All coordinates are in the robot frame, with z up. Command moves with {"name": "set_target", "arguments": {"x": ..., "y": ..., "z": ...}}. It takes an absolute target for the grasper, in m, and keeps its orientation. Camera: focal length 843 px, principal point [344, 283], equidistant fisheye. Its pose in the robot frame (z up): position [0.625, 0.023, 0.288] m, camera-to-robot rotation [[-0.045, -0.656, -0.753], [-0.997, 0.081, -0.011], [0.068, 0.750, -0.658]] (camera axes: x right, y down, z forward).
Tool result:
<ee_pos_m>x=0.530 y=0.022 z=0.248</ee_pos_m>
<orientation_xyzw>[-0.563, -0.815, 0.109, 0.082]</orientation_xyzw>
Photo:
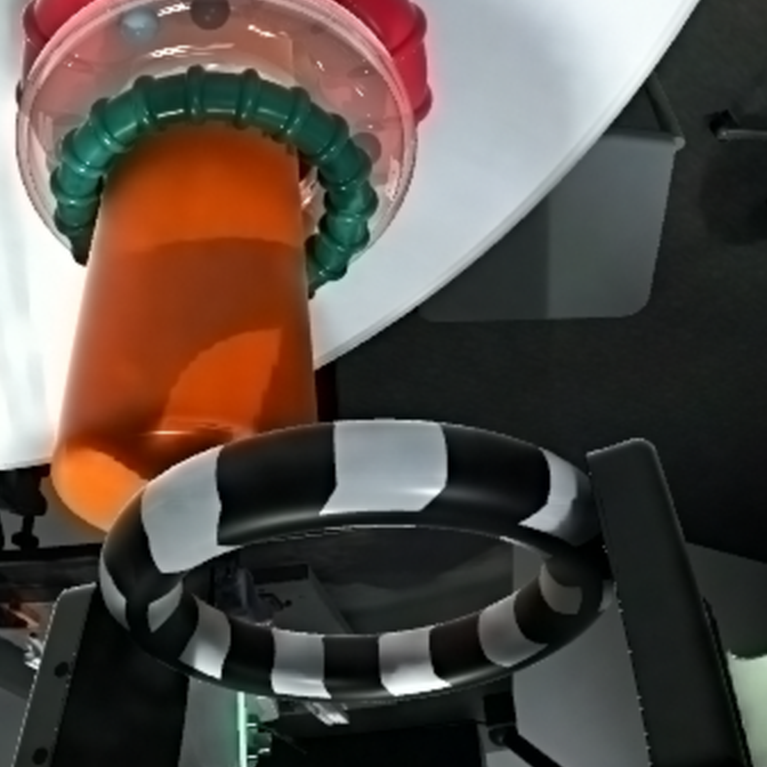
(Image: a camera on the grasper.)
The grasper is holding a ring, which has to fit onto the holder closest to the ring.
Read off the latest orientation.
[-0.563, -0.815, 0.109, 0.082]
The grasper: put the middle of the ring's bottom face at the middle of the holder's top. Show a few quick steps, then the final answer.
Now at x=0.530 y=0.022 z=0.248
Move by x=-0.016 y=0.025 z=-0.017
x: 0.530 - 0.016 = 0.514
y: 0.022 + 0.025 = 0.047
z: 0.248 - 0.017 = 0.231
Answer: {"name": "set_target", "arguments": {"x": 0.514, "y": 0.047, "z": 0.231}}
